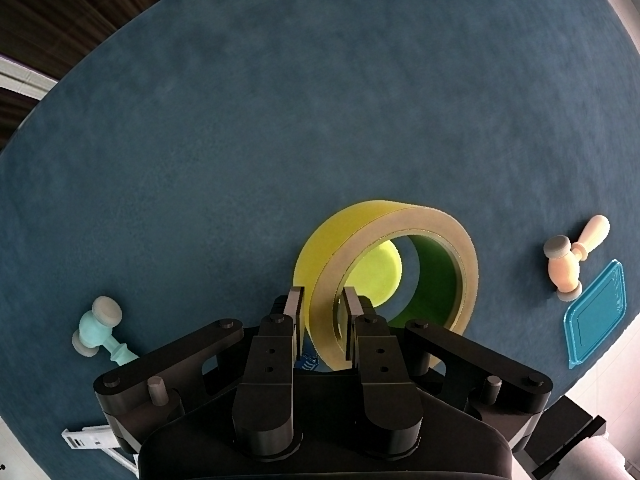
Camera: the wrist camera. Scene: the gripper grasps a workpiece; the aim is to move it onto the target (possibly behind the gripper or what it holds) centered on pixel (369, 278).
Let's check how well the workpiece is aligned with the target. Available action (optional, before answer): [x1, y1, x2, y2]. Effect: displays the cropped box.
[190, 170, 430, 410]
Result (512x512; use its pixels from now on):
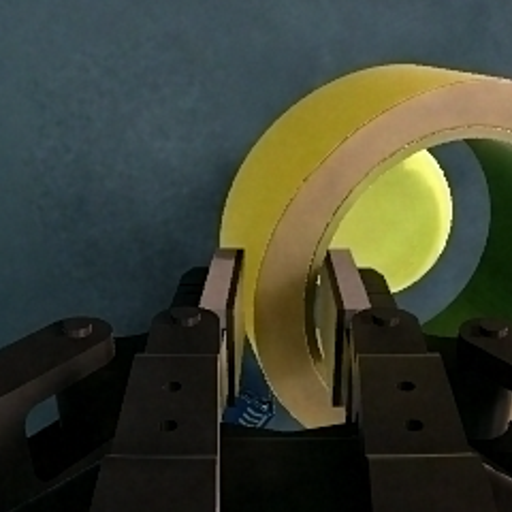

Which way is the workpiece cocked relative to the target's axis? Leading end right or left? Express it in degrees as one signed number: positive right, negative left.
-11

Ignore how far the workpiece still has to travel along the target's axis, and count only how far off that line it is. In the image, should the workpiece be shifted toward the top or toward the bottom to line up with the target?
Toward the bottom

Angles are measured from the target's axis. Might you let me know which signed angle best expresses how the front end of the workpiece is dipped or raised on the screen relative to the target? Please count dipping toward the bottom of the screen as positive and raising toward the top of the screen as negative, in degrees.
-5°
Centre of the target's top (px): [382, 231]
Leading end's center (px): [386, 229]
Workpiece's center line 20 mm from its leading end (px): [413, 250]
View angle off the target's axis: 18°
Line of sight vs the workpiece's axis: 29°
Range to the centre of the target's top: 21.6 cm
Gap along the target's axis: 11.4 mm
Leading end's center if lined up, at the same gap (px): [389, 239]
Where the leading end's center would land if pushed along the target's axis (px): [379, 221]
